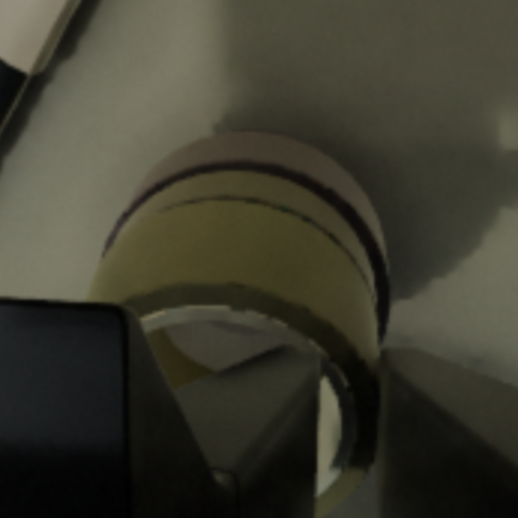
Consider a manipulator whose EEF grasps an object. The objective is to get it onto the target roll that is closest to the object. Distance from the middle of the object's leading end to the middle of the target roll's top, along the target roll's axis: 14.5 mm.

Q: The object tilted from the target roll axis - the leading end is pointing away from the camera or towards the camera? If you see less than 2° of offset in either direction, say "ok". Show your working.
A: Leading end at [229, 330]
10 mm back along its center line: [221, 381]
If it were straight, that would be at [221, 371]
The difference has a component of 9.8 px away from the camera
At about 8.26 px/mm, that's 9.8 / 8.26 = 1.2 mm
Its rear end leans asin(1.2 / 10) = 7° that way, so its leading end points towards the camera
Answer: towards

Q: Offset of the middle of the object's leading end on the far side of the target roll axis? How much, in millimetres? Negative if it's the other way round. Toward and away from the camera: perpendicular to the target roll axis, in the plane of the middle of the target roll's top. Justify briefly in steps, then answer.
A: Leading end at [229, 330], target roll at [231, 336]
Gap along the axis ≈ 14.5 mm
Pushed straight on, it lands at [239, 279]
Its miss has a component of 56.9 px towards the camera
Scale that way ≈ 7.09 px/mm
Offset = 56.9 / 7.09 = 8.0 mm
Answer: -8.0

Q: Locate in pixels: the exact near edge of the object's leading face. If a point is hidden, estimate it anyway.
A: [254, 201]

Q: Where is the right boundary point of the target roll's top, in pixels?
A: [377, 362]

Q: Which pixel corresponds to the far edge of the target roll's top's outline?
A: [208, 457]

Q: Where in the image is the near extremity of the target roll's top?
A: [257, 198]
